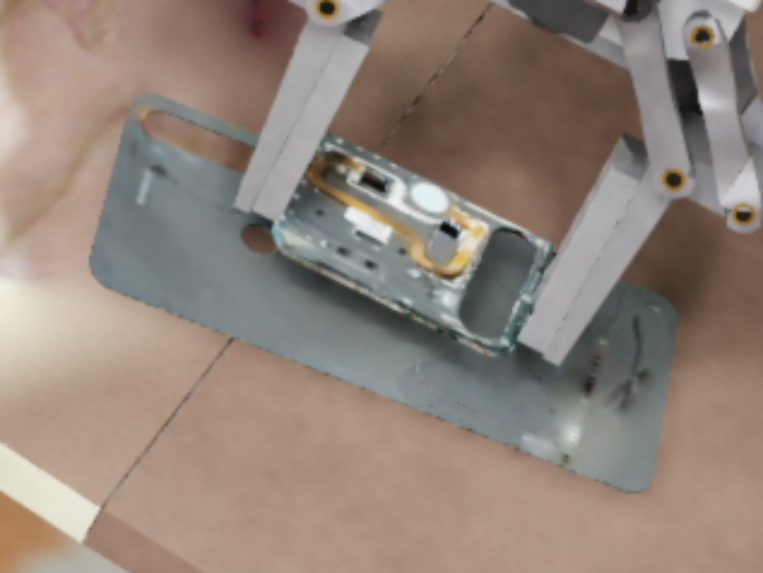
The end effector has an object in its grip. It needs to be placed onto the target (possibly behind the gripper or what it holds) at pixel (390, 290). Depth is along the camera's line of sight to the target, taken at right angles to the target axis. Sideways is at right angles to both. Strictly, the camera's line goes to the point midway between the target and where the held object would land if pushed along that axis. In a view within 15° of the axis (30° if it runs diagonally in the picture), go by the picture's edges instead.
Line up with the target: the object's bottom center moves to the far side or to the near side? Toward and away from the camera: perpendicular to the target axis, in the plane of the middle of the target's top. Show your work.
Bottom at [411, 247], target at [390, 290]
Gap along the axis ≈ 12.9 mm
Pushed straight on, it lands at [392, 278]
Its miss has a component of 11.6 px to the far side
Scale that way ≈ 2.75 px/mm
Offset = 11.6 / 2.75 = 4.2 mm
Answer: Near side
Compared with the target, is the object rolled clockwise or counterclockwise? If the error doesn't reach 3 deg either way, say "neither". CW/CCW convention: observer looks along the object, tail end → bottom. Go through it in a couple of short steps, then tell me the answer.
Across its bottom, its midline runs from [289, 186] to [532, 307]
Matched to the target, that would run from [285, 198] to [535, 295]
So it's rolled about 8° clockwise
Answer: Clockwise
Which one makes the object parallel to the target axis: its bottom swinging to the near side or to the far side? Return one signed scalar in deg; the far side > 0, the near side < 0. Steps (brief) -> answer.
Bottom at [411, 247]
10 mm back along its center line: [425, 221]
If it were straight, that would be at [426, 222]
The difference has a component of 0.6 px to the far side
At about 2.74 px/mm, that's 0.6 / 2.74 = 0.2 mm
Its tail end leans asin(0.2 / 10) = 1° that way, so its bottom points to the near side
Answer: 1
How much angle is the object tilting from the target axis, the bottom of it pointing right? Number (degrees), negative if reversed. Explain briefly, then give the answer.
Bottom at [411, 247]
10 mm back along its center line: [425, 221]
If it were straight, that would be at [426, 222]
The difference has a component of 0.8 px left
At about 3.97 px/mm, that's 0.8 / 3.97 = 0.2 mm
Its tail end leans asin(0.2 / 10) = 1° that way, so its bottom points right
Answer: 1
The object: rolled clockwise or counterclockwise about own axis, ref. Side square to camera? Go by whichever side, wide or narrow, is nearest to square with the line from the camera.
Counterclockwise
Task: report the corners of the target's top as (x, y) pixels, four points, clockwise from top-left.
[134, 83], [682, 302], [650, 501], [83, 278]
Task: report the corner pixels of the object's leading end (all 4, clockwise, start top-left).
[314, 128], [554, 248], [509, 367], [263, 245]
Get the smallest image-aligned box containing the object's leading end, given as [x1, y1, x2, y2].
[263, 128, 554, 367]
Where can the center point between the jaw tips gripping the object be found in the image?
[391, 288]
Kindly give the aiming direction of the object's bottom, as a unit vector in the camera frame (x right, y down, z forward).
[-0.39, 0.64, 0.67]
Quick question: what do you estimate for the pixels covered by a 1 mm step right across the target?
3.9
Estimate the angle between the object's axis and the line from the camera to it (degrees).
47
